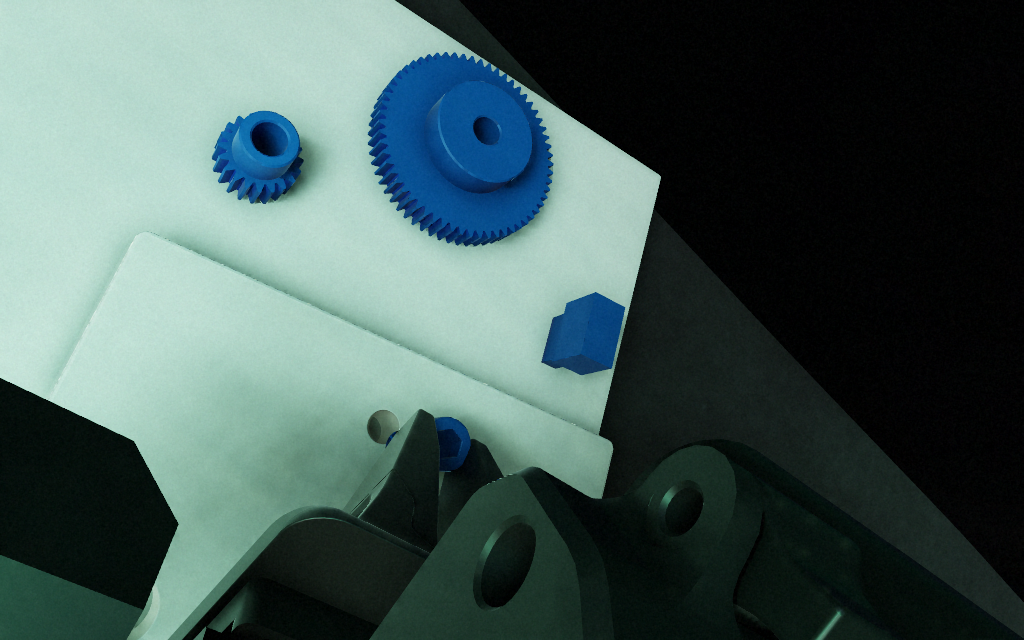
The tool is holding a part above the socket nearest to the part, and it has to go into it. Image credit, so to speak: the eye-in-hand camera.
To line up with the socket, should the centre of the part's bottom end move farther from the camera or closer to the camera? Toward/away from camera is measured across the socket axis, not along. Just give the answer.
closer

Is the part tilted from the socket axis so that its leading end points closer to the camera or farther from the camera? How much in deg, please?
1 degree closer
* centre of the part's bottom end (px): (399, 446)
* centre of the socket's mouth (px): (383, 426)
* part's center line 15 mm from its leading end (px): (423, 445)
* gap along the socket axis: 5 mm
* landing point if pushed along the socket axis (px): (392, 447)
